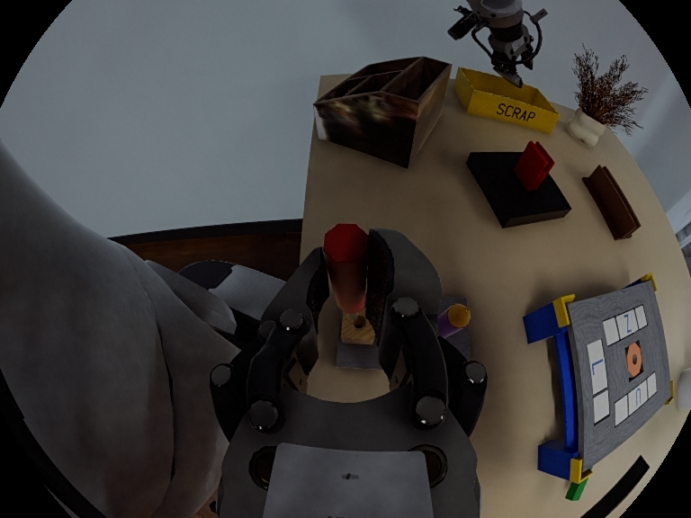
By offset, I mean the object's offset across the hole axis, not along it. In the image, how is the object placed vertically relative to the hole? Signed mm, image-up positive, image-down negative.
+1.5 mm
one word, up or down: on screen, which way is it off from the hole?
up
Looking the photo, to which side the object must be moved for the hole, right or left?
Right
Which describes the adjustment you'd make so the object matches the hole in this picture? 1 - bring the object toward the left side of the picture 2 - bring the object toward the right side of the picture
2
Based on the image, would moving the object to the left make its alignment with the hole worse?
Yes
